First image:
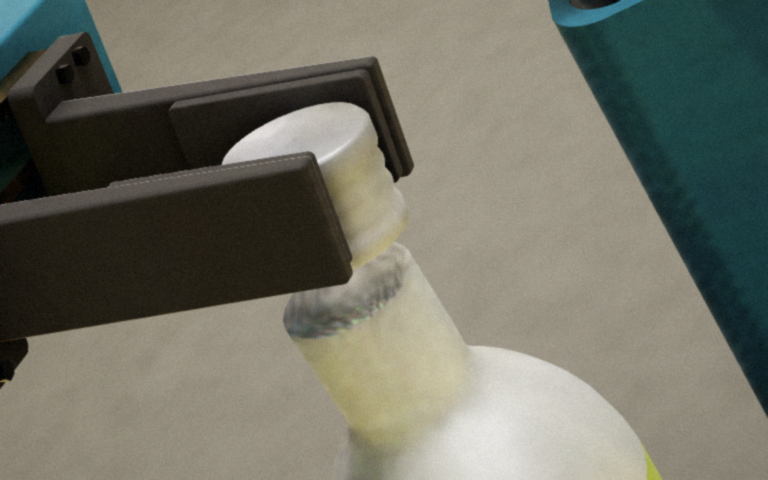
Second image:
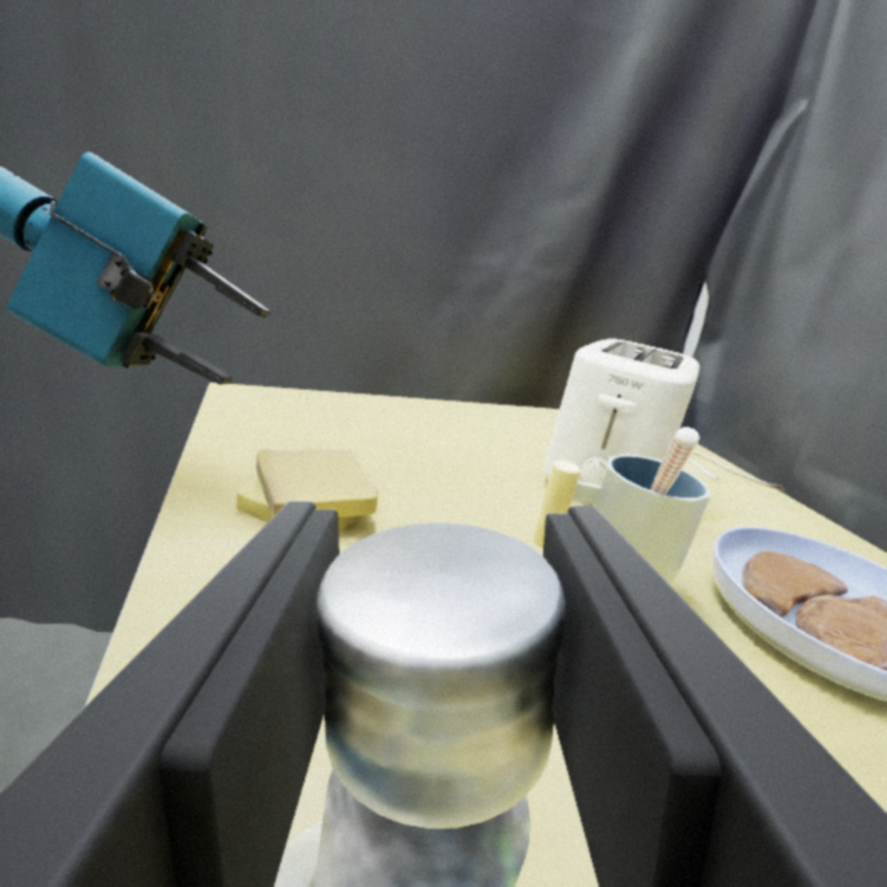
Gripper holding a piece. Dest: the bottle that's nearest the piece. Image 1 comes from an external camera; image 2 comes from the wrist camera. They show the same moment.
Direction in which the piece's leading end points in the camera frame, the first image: [0.36, 0.84, 0.40]
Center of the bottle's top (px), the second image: (429, 797)
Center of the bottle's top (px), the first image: (347, 290)
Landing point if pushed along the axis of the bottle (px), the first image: (362, 284)
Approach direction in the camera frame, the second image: [-0.17, 0.91, 0.37]
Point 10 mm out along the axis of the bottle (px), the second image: (442, 744)
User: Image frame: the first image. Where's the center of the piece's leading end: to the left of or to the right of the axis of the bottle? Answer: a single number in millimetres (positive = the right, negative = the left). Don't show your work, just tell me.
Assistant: +2.9
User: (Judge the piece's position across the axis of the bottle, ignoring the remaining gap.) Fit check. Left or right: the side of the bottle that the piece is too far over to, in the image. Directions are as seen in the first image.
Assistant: Right
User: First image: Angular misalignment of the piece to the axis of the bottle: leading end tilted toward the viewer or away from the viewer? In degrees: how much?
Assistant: Toward, 5°
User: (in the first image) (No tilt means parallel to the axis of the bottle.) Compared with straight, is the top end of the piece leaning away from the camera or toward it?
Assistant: Away
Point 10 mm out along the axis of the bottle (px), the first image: (321, 250)
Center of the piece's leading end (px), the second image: (438, 723)
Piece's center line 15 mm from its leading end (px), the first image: (306, 175)
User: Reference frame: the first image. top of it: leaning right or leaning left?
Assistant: right
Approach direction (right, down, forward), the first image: [0.46, 0.74, 0.48]
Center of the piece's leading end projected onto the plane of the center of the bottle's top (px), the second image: (427, 774)
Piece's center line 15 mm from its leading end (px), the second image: (440, 626)
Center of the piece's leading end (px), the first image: (337, 245)
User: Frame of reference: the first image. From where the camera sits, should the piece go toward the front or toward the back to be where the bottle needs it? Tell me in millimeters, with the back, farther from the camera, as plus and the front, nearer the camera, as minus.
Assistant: +1.4 mm
